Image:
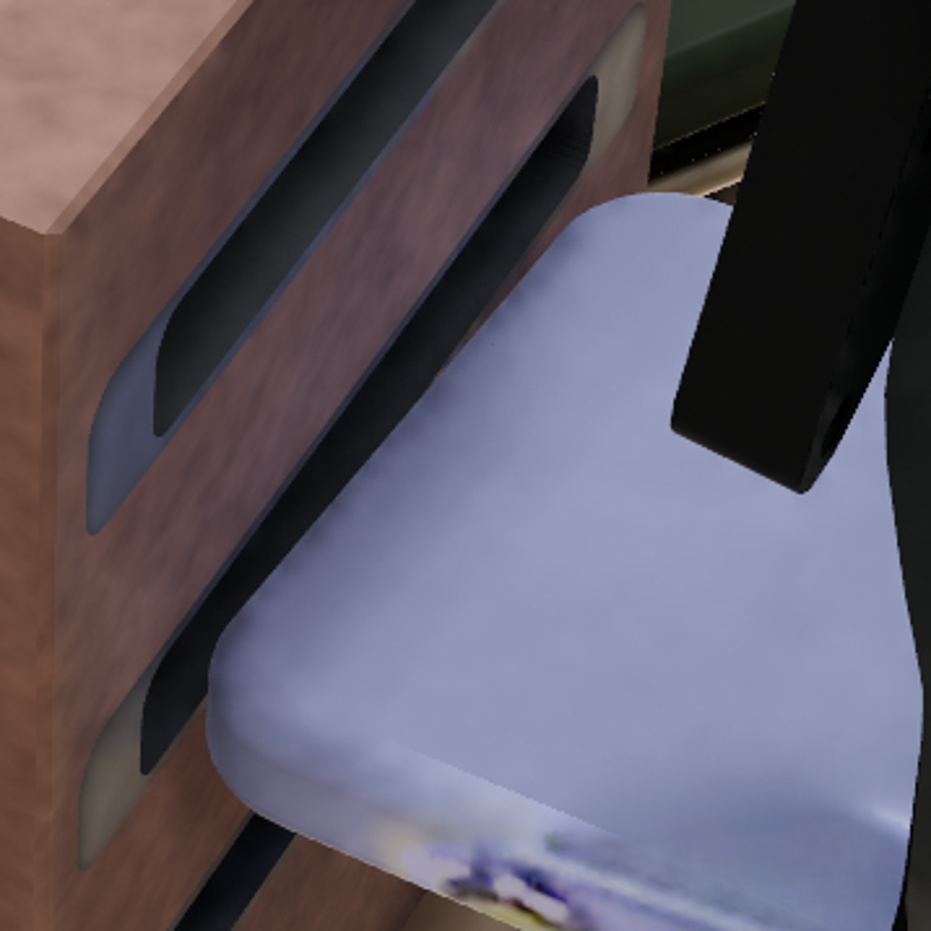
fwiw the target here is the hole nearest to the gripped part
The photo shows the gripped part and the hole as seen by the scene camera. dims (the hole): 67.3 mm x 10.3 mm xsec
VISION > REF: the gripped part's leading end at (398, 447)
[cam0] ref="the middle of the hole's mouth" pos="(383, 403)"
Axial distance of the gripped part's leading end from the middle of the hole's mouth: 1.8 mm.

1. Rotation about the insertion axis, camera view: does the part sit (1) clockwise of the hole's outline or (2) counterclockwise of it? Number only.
1

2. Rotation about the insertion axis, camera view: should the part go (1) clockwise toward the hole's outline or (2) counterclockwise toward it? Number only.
2

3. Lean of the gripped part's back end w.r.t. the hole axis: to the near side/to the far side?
Near side

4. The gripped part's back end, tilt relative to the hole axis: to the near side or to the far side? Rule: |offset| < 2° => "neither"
Near side

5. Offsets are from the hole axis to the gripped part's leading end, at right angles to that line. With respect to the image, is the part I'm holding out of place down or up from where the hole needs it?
down

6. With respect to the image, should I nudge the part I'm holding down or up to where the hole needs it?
up

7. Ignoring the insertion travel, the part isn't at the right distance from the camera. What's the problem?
It's too far from the camera.

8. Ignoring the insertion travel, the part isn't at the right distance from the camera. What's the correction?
Bring it closer to the camera.

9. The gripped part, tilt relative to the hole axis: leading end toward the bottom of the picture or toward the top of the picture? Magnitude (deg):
Down, 1°
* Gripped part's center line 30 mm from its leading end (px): (807, 607)
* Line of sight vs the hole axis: 74°
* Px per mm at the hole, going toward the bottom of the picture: 14.8
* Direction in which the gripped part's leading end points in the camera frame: [-0.85, -0.32, 0.41]
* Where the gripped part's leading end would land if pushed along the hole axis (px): (373, 437)
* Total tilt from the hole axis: 3°
